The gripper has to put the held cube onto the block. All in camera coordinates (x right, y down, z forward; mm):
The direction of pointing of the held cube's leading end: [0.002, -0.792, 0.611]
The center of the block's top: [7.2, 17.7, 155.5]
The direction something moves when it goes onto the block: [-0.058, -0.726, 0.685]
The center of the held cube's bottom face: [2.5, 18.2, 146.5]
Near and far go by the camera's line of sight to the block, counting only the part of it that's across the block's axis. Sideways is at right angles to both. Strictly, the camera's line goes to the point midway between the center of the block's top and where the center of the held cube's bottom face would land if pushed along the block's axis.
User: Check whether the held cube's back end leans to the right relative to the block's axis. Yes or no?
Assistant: no
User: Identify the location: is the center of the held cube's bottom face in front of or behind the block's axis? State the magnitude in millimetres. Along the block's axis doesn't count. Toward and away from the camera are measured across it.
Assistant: 6.6 mm in front
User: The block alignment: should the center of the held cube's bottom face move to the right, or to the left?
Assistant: right
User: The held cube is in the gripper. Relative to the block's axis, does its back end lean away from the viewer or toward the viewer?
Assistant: away
